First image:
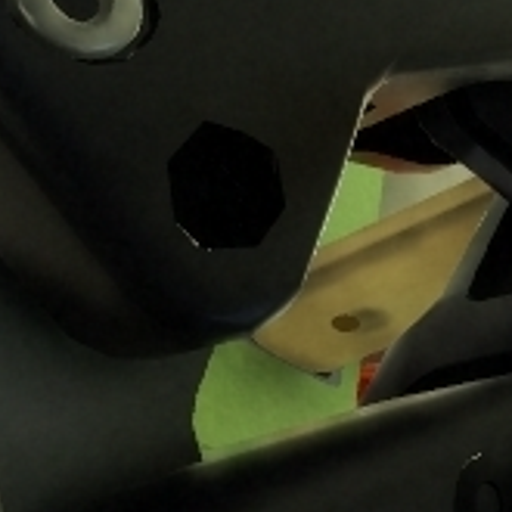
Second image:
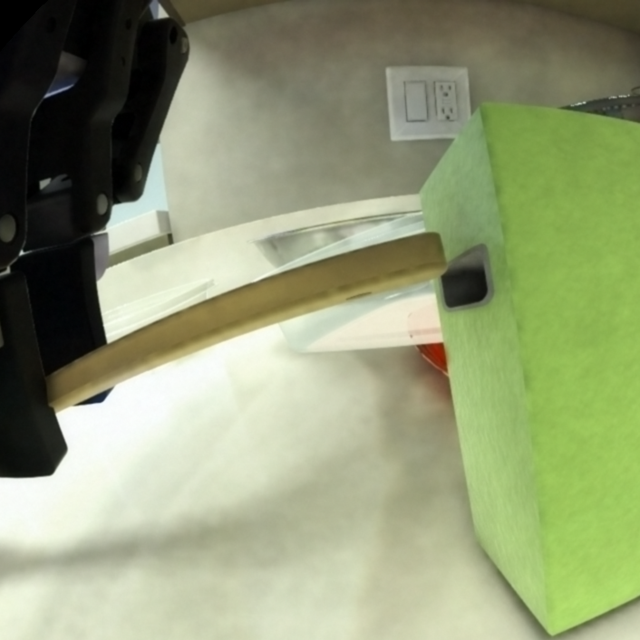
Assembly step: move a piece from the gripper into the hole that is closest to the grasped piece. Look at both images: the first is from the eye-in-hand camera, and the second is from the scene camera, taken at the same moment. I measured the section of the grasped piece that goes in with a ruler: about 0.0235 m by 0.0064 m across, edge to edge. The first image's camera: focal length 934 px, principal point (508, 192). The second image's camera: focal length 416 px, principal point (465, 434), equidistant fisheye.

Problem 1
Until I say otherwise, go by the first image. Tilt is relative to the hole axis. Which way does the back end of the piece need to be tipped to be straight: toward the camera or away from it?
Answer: The back end needs to be tipped toward the camera.
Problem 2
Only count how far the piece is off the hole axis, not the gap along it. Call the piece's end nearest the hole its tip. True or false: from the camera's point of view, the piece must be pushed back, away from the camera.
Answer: True
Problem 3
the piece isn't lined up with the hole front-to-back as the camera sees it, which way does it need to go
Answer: back, away from the camera
